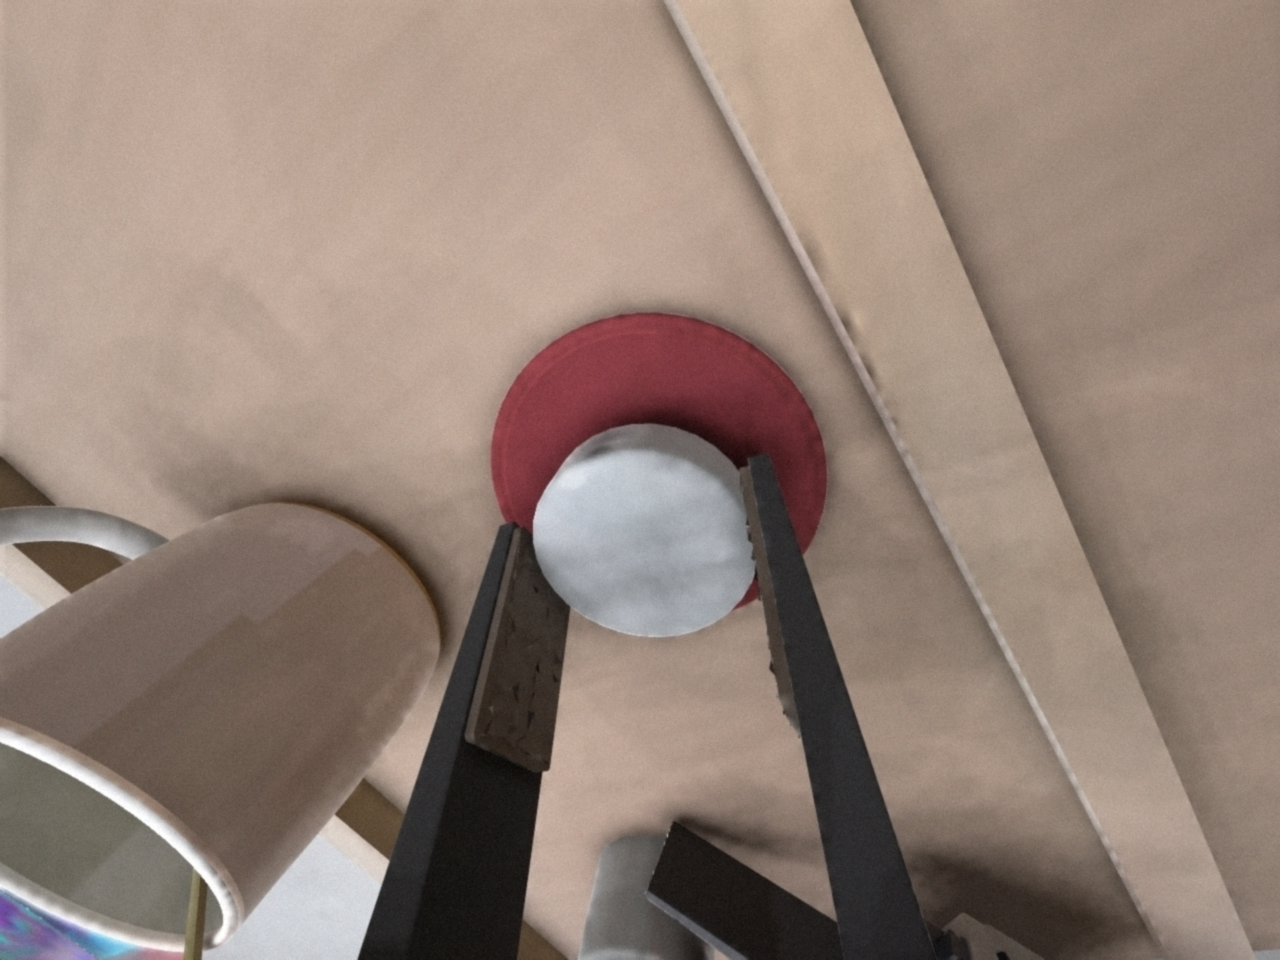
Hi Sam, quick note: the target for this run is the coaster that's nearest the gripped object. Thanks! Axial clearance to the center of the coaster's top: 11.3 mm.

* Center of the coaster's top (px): [649, 490]
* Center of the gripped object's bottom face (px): [650, 517]
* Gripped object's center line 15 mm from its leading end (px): [641, 553]
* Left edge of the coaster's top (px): [490, 439]
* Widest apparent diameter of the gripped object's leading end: 204 px
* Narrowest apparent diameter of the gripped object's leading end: 171 px
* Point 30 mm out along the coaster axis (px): [628, 552]
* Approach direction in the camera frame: [0.16, -0.42, 0.89]
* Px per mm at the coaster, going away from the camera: 3.4
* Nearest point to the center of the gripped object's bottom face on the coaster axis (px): [643, 510]
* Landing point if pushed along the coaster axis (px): [656, 496]
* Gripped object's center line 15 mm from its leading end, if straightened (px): [640, 551]
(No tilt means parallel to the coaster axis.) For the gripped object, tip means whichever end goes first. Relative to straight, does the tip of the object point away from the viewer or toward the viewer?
toward
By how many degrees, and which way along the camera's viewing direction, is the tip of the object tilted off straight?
3° toward the camera
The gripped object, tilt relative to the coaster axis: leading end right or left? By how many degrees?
Left, 1°
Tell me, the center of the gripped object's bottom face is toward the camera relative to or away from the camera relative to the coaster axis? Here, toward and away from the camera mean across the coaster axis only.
Away
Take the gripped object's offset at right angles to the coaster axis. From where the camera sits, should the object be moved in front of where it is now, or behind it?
in front
